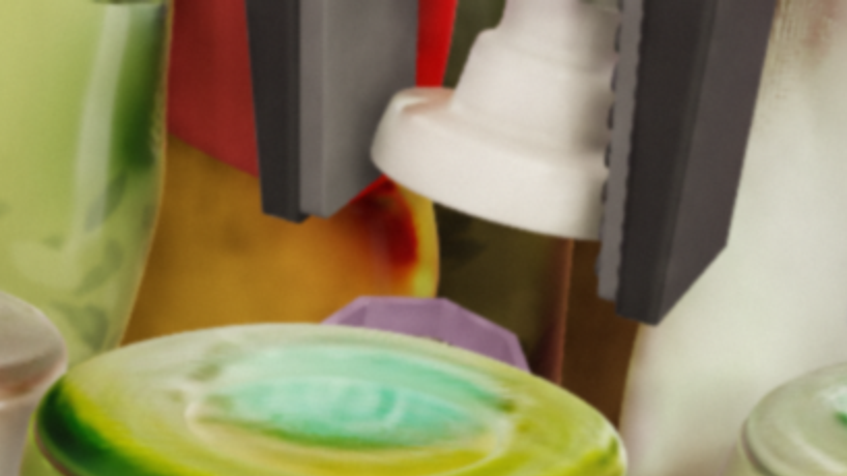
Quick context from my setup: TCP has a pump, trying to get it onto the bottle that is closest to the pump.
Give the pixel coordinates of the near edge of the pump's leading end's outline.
[504, 231]
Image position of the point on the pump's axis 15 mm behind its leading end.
[542, 61]
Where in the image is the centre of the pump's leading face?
[508, 195]
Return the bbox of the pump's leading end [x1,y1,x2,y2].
[369, 148, 646, 246]
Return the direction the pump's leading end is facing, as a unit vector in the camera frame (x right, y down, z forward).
[-0.26, 0.91, 0.33]
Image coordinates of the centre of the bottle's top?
[423, 359]
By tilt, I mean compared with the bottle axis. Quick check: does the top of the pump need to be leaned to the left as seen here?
Yes.
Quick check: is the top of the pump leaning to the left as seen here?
No.
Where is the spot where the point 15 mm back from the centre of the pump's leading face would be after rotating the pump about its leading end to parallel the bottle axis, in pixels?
[535, 73]
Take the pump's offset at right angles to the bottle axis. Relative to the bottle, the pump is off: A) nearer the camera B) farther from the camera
B
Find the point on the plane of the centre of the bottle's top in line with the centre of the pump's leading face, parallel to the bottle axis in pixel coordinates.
[472, 364]
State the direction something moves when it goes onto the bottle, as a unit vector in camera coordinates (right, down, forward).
[-0.21, 0.78, 0.59]
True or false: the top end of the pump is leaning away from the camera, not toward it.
True
